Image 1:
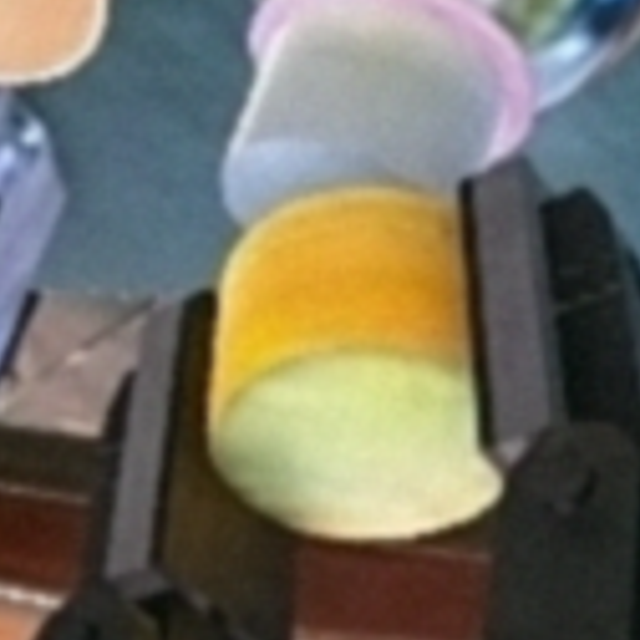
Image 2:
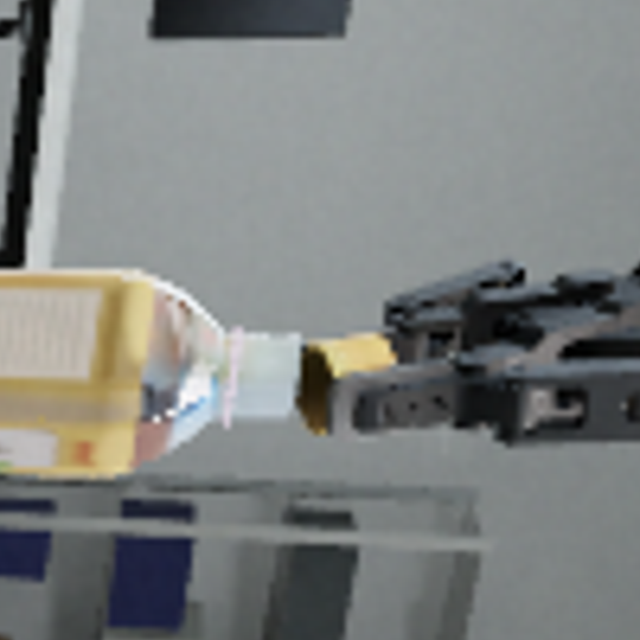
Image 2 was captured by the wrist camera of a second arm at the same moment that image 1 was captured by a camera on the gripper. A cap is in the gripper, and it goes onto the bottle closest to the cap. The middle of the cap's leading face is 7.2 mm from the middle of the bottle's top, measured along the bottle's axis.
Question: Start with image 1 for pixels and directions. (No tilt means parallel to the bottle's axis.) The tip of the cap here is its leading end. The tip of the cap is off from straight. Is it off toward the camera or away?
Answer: away
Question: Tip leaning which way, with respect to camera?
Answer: Away from the camera.
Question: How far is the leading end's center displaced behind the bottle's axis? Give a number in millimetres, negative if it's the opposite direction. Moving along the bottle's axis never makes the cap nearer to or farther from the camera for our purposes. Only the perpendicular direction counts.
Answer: +1
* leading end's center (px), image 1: (372, 298)
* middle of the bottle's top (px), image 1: (337, 217)
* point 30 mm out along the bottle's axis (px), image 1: (249, 464)
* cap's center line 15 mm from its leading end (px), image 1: (372, 406)
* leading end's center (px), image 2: (315, 389)
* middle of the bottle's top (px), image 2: (295, 378)
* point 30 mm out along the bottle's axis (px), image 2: (391, 380)
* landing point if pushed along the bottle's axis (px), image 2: (292, 388)
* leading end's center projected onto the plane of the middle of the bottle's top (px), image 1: (391, 242)
